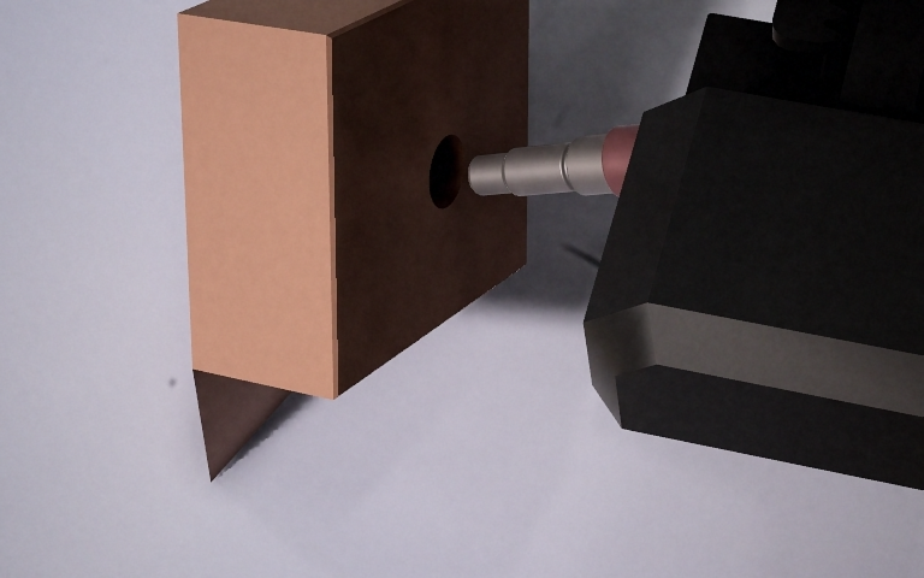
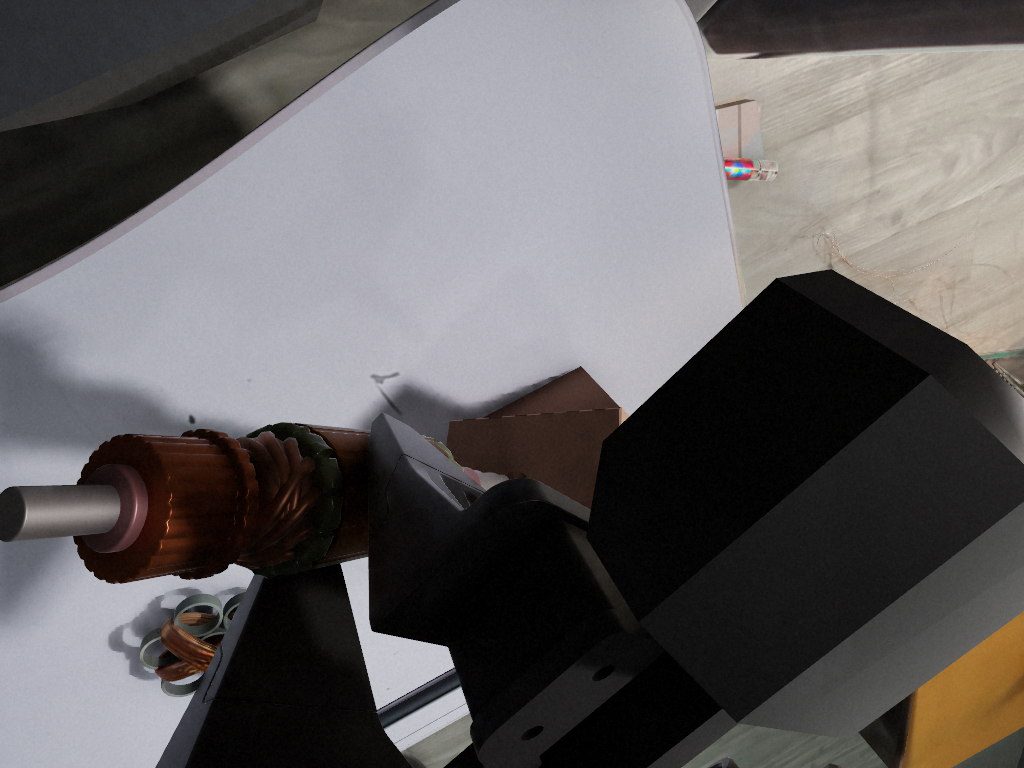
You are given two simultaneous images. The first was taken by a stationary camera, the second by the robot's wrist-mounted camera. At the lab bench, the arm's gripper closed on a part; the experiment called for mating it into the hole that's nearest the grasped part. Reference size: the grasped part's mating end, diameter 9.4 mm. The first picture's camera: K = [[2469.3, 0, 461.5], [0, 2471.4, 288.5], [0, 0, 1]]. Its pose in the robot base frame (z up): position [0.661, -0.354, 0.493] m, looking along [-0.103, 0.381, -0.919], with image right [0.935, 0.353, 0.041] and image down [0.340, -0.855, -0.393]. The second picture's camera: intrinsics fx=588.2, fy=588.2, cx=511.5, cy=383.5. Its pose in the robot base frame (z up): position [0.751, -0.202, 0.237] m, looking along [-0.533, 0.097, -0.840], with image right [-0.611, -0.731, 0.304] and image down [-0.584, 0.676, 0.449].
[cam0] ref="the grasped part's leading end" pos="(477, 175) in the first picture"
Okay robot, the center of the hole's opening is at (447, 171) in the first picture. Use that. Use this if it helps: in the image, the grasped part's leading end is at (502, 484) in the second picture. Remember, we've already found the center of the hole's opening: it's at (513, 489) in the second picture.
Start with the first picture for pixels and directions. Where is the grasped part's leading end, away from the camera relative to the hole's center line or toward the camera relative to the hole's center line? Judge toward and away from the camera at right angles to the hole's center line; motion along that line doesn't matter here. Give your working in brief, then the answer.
The first picture: leading end at (477, 175), hole at (447, 171)
The second picture: leading end at (502, 484), hole at (513, 489)
Let g be the gap along the axis, d the offset away from the first picture's camera, and s the offset downward in the first picture
s ≈ -0.2 mm
In the first picture it looks 5.9 mm out along the axis: 0.89 g + 0.45 d = 5.9
In the second picture it looks 4.9 mm out along the axis: 0.51 g + 0.86 d + 0.05 s = 4.9
Solving: g = 5.3 mm, d = 2.5 mm
Answer: Away
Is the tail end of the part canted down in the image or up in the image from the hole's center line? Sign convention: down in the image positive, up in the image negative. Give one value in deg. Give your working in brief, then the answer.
Leading end at (477, 175)
30 mm back along its center line: (606, 163)
If it were straight, that would be at (617, 199)
The difference has a component of 33.2 px up in the image
At about 5.3 px/mm, that's 33.2 / 5.3 = 6.3 mm
Its tail end leans asin(6.3 / 30) = 12° that way, so its leading end points down in the image
Answer: -12
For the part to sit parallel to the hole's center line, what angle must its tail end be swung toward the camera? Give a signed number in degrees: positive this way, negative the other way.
-10
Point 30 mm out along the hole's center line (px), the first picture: (586, 195)
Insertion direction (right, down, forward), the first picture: [-0.88, -0.17, 0.44]
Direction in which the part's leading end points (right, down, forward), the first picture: [-0.81, 0.05, 0.59]
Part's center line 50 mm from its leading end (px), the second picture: (439, 487)
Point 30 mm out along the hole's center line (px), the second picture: (475, 469)
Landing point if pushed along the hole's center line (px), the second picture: (508, 487)
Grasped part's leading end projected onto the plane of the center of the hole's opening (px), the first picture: (453, 171)
